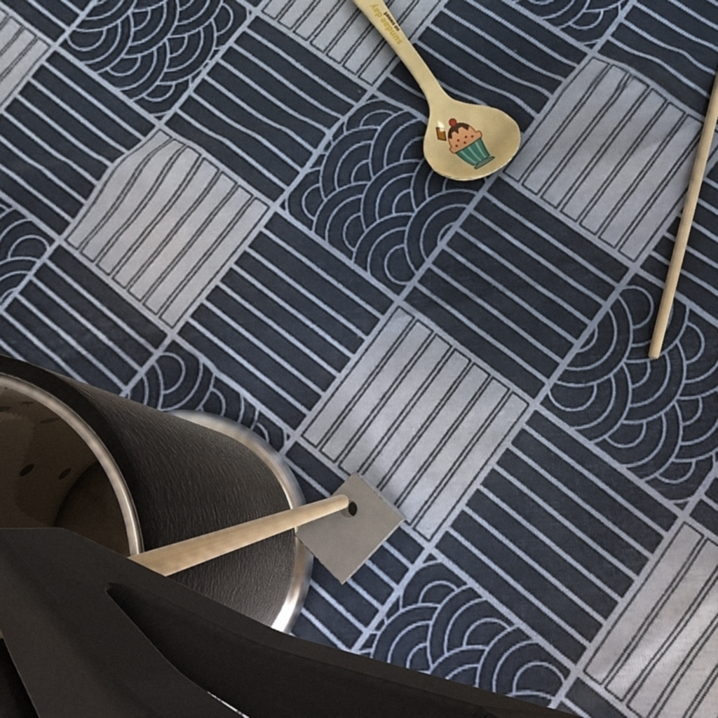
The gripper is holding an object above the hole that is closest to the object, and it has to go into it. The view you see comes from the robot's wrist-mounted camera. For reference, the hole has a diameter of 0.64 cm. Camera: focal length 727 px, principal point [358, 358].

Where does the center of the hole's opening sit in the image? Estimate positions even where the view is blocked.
[348, 508]
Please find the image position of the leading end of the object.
[342, 501]
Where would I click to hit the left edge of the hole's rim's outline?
[339, 508]
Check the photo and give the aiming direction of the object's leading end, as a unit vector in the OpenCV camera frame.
[0.19, 0.12, 0.97]
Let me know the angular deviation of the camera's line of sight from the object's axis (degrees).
13.1°
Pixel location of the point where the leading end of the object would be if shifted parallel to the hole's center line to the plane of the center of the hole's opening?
[346, 501]
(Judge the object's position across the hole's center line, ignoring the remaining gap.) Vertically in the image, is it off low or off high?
High
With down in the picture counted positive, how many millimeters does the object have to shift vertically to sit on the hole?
2.5 mm
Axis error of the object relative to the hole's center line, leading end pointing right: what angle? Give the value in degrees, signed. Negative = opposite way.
5.8
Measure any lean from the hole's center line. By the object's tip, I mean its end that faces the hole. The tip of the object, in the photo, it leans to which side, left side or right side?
right
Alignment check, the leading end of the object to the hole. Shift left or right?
right
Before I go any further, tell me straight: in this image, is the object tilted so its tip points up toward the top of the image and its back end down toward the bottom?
Yes
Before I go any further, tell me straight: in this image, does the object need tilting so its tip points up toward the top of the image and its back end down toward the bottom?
No
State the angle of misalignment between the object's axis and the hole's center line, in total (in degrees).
7.3°
